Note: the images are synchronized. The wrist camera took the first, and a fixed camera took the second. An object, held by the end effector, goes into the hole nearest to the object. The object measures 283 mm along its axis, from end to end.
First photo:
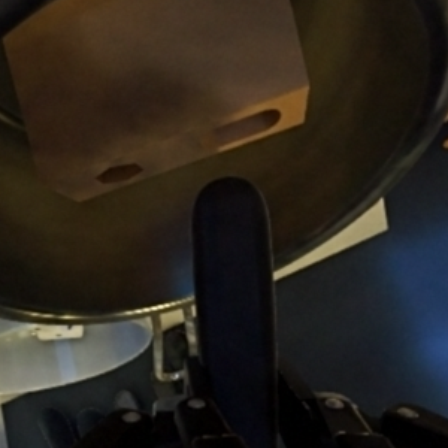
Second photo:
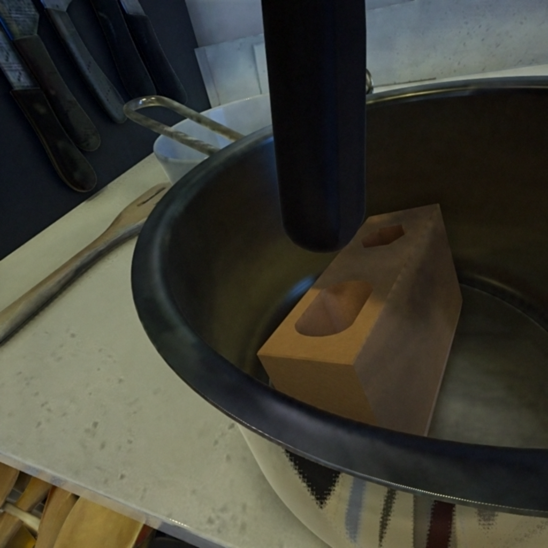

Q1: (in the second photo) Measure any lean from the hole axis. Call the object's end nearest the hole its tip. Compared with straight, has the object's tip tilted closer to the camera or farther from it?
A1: Farther from the camera.
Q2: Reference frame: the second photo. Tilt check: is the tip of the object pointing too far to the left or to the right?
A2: left
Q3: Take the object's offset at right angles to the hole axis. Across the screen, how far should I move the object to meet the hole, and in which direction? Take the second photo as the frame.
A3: 4.4 mm to the left
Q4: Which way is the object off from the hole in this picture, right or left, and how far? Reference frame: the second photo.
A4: Right, 4.4 mm
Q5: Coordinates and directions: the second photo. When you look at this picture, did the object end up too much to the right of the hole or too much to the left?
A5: right
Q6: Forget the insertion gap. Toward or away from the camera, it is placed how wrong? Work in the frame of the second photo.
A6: Too far away from the camera
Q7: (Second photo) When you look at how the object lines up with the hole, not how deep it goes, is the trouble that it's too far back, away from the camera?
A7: Yes
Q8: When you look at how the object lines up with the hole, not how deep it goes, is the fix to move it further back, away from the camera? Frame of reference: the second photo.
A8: No
